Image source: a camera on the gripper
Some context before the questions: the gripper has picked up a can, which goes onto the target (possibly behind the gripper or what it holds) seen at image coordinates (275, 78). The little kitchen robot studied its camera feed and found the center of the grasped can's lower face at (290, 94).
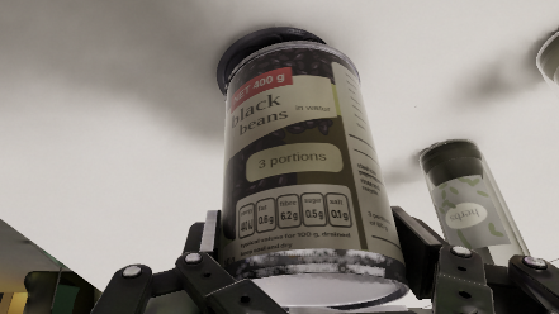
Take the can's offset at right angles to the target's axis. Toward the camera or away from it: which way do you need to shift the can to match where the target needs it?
Toward
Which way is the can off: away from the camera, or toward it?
away
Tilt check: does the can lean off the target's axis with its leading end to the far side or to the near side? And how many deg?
1 deg to the far side
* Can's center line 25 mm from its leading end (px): (294, 129)
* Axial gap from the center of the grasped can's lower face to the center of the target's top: 9 mm
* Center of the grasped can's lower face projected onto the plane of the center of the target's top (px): (289, 82)
